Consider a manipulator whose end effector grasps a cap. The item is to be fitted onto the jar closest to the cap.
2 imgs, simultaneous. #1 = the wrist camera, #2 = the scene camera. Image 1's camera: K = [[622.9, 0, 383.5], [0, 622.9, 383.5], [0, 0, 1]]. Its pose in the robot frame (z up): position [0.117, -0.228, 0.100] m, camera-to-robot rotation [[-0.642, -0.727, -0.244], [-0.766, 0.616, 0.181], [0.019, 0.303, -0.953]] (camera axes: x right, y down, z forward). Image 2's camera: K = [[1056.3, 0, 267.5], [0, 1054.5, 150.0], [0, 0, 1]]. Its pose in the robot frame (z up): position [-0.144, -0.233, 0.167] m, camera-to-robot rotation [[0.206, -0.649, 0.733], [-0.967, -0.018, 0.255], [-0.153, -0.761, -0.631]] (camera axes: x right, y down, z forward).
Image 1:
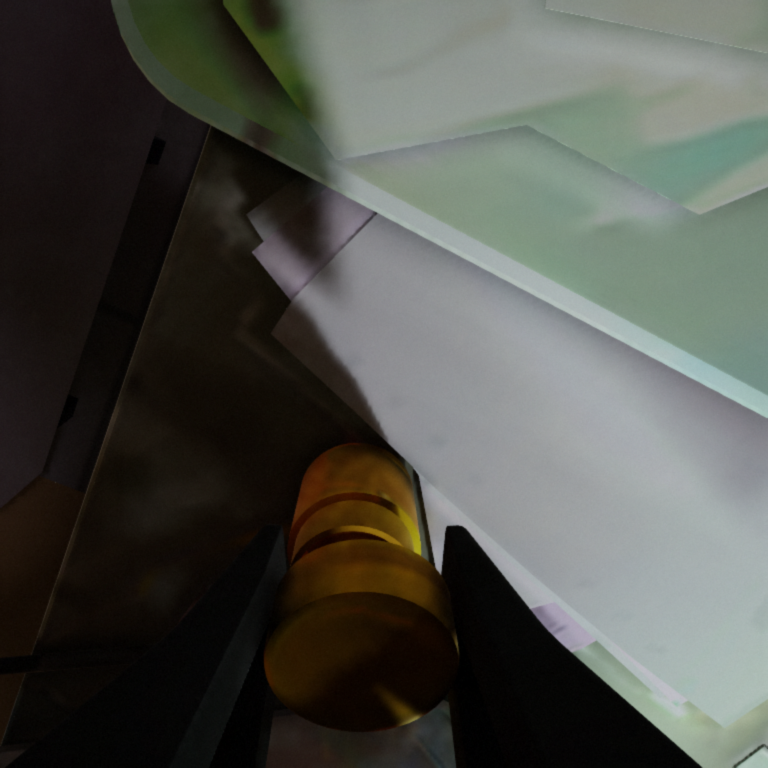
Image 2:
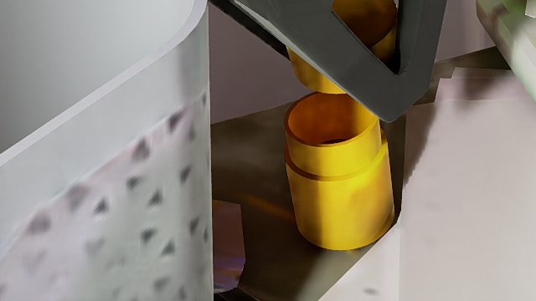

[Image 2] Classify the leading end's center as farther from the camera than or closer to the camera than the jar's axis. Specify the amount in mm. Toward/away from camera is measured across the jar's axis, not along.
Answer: 2.2 mm farther
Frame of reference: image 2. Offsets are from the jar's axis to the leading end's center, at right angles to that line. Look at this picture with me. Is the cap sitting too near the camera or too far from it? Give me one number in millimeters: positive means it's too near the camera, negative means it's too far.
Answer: -2.2 mm
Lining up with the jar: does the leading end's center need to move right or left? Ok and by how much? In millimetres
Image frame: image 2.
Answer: 6.6 mm left
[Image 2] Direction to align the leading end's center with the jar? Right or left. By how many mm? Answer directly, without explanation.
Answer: 6.6 mm left
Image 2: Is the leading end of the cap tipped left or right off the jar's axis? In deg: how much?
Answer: 6° right
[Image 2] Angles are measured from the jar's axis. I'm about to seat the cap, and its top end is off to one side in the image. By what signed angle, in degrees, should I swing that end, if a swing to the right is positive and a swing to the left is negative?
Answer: 6°
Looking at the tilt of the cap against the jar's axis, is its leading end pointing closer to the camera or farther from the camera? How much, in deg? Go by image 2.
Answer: 4° farther
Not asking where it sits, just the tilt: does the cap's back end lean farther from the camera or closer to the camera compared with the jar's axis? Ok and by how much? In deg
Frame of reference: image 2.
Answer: 4° closer
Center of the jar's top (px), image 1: (352, 582)
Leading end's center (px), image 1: (362, 610)
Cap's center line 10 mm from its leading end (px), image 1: (361, 662)
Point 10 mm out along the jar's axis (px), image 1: (351, 617)
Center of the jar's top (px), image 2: (330, 116)
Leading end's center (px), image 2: (348, 54)
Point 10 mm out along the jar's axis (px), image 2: (326, 85)
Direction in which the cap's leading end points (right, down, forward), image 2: [0.25, 0.70, 0.67]
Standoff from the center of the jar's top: 16.8 mm
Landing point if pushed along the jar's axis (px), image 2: (355, 108)
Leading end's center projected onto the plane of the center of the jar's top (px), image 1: (364, 552)
